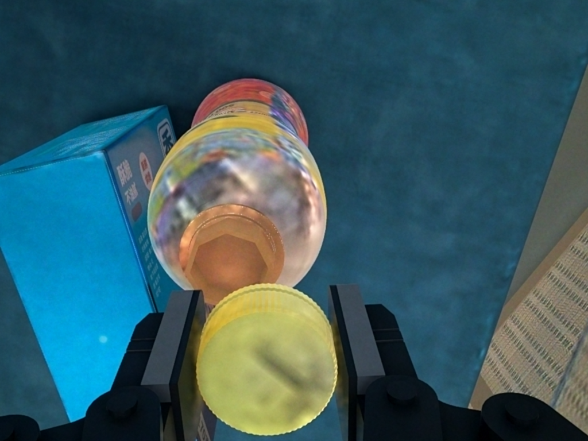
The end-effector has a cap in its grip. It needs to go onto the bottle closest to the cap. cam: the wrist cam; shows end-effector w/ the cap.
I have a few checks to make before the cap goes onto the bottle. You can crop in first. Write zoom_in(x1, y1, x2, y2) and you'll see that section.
zoom_in(140, 171, 410, 441)
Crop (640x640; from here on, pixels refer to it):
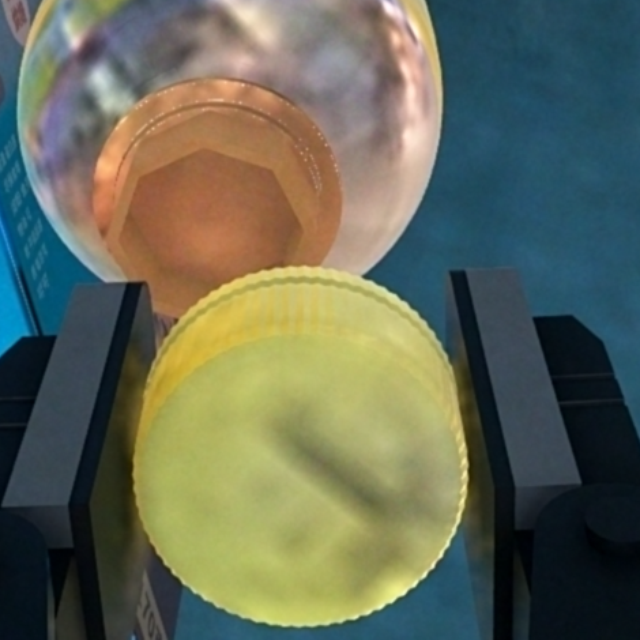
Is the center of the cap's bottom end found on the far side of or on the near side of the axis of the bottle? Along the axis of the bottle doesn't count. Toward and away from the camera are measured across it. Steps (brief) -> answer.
Leading end at [302, 412], bottle at [210, 235]
Gap along the axis ≈ 35.4 mm
Pushed straight on, it lands at [308, 266]
Its miss has a component of 18.9 px to the far side
Scale that way ≈ 7.73 px/mm
Offset = 18.9 / 7.73 = 2.4 mm
Answer: Far side
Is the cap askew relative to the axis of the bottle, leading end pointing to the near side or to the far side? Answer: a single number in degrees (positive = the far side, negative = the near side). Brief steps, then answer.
Leading end at [302, 412]
10 mm back along its center line: [299, 462]
If it were straight, that would be at [299, 468]
The difference has a component of 5.1 px to the near side
At about 9.79 px/mm, that's 5.1 / 9.79 = 0.5 mm
Its tail end leans asin(0.5 / 10) = 3° that way, so its leading end points to the far side
Answer: 3
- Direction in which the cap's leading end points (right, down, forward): [-0.02, -0.25, 0.97]
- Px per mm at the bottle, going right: 8.4
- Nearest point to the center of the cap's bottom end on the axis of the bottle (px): [180, 376]
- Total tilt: 3°
